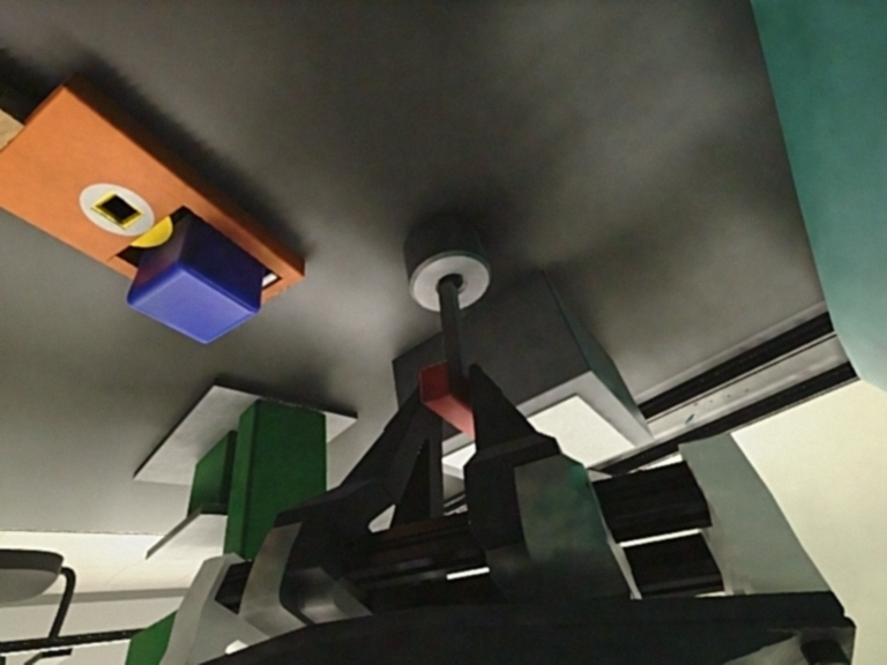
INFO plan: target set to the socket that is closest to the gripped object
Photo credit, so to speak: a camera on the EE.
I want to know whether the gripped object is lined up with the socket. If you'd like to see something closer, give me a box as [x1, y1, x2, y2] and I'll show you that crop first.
[390, 220, 510, 340]
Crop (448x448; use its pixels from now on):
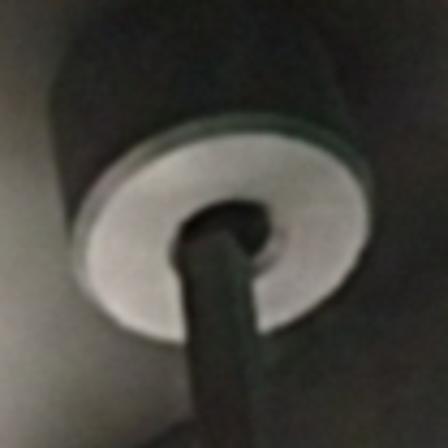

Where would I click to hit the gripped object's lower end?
(212, 252)

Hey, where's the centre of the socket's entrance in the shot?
(227, 245)

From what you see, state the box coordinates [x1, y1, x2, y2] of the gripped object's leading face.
[172, 223, 251, 279]

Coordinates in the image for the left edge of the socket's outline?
(171, 261)

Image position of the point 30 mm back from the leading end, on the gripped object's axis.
(233, 428)

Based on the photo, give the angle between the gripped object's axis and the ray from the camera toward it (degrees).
47°

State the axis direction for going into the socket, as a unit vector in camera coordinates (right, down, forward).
[-0.19, -0.77, 0.61]

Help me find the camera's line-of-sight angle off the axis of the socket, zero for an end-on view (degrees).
46°

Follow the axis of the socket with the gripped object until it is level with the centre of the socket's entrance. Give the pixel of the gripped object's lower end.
(206, 229)

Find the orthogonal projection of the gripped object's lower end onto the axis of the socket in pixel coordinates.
(234, 267)

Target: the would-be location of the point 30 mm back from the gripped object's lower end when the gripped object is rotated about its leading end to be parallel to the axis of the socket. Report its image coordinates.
(258, 422)

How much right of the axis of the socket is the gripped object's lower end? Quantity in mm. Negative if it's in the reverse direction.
-2.3

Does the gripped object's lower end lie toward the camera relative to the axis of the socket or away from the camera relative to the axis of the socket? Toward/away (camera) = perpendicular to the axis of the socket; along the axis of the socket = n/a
Toward

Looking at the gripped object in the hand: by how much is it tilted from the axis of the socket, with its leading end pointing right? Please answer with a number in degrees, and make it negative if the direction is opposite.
6

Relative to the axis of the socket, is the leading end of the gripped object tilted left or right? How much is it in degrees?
Right, 6°

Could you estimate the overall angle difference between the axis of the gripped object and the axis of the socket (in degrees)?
6°
